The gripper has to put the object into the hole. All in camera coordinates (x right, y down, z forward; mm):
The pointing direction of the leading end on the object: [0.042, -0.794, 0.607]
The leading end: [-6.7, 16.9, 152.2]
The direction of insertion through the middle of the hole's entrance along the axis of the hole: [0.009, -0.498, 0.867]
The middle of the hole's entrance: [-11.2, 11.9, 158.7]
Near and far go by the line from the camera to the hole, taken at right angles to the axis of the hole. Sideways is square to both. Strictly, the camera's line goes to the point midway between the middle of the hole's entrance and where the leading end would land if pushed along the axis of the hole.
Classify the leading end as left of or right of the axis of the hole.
Right
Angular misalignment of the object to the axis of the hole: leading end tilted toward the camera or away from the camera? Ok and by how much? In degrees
23° toward
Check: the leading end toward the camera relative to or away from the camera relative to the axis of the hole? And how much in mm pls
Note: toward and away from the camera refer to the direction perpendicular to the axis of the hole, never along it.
1 mm away
